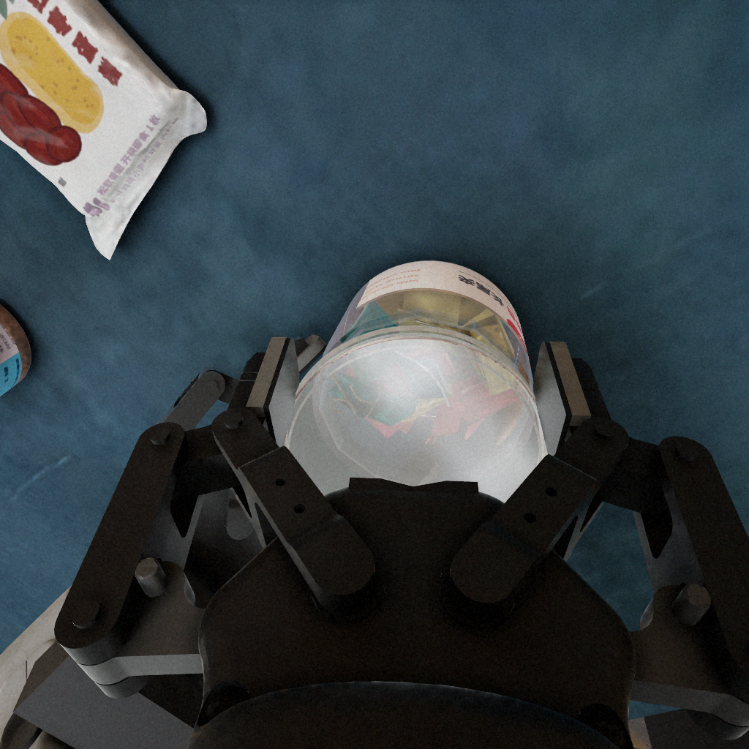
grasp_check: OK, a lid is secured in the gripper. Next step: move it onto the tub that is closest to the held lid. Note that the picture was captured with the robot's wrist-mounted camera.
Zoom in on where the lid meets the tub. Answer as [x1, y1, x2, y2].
[200, 220, 640, 660]
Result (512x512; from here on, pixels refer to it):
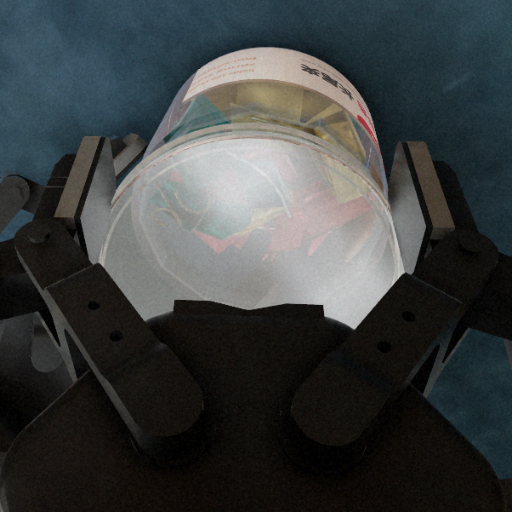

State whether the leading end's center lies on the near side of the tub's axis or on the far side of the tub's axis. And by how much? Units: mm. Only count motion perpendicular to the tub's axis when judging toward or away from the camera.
3.6 mm to the near side

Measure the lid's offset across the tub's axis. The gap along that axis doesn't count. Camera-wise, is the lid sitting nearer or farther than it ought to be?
nearer

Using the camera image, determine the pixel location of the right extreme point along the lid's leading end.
[397, 282]

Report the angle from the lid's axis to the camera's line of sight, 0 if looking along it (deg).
30

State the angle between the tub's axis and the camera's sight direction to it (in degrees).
35

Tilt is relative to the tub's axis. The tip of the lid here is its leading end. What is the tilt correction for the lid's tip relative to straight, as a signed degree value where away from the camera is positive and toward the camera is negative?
-10°

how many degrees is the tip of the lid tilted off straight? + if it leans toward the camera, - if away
-10°

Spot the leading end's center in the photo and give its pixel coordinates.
[246, 266]

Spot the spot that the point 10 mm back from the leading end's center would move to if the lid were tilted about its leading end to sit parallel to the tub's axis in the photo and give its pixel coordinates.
[243, 286]

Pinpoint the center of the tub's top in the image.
[256, 221]

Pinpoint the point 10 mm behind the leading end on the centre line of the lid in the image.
[247, 283]

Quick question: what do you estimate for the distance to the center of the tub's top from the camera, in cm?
23.0 cm

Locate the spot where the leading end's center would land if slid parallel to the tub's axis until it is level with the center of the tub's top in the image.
[254, 213]

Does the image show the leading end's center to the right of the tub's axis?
No

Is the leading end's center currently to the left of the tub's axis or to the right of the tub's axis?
Left

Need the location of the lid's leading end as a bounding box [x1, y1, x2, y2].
[97, 121, 399, 386]

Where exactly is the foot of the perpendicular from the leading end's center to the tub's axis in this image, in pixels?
[249, 275]

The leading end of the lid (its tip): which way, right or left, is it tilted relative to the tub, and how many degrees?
Left, 5°

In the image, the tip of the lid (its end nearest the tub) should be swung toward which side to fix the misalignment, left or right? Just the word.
right
